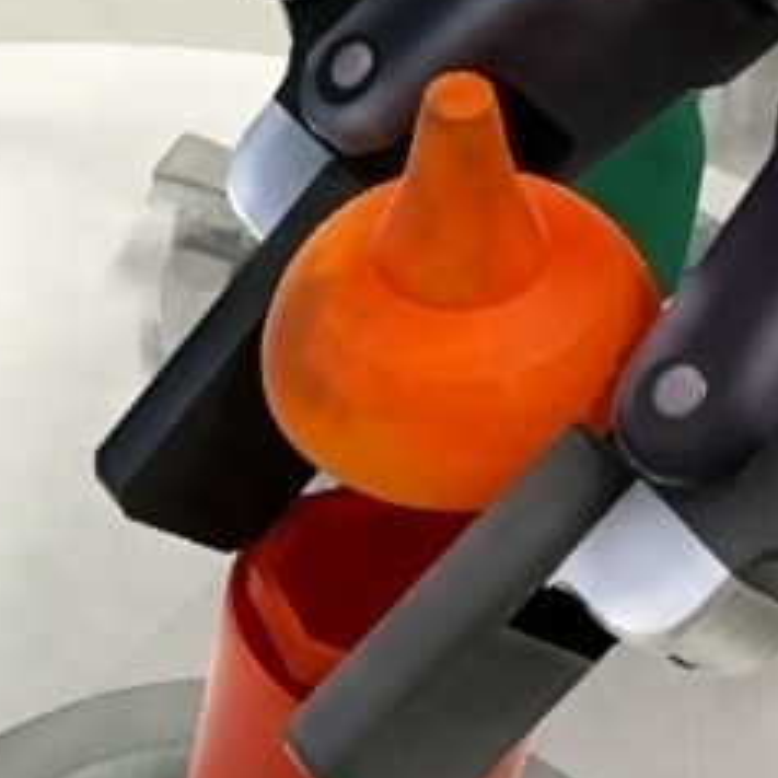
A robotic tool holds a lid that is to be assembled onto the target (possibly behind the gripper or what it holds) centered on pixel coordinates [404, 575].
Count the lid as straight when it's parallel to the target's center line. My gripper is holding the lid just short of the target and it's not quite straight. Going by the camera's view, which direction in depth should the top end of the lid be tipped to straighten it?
Away from the camera
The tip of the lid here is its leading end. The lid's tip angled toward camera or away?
away
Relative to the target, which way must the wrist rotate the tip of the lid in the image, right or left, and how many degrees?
Left, 11 degrees
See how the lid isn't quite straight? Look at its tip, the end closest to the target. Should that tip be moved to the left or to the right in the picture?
Left
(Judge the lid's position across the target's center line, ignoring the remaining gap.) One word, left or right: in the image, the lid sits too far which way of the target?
right
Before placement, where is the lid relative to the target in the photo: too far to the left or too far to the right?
It's too far to the right.
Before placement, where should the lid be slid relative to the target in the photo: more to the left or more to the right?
It should be slid more to the left.
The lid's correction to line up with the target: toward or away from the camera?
Away
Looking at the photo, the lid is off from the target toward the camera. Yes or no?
Yes
